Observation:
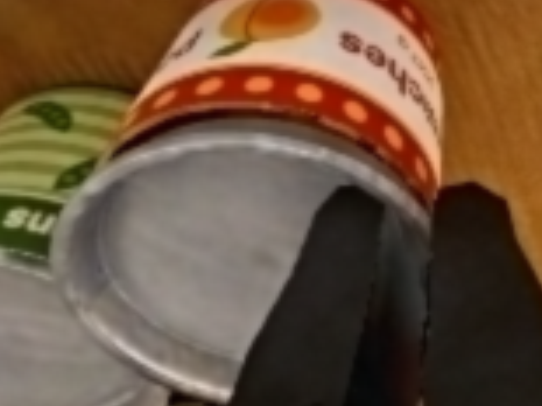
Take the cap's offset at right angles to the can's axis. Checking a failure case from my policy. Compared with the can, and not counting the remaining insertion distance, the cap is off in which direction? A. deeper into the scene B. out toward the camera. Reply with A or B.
B

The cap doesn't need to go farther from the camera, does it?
Yes, it does.

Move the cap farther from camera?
Yes

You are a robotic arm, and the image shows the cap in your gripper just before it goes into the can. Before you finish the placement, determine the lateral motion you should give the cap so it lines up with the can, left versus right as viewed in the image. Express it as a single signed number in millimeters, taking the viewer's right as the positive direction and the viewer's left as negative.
-1.4 mm

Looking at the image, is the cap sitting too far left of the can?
No

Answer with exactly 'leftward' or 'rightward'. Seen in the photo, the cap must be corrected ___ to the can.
leftward
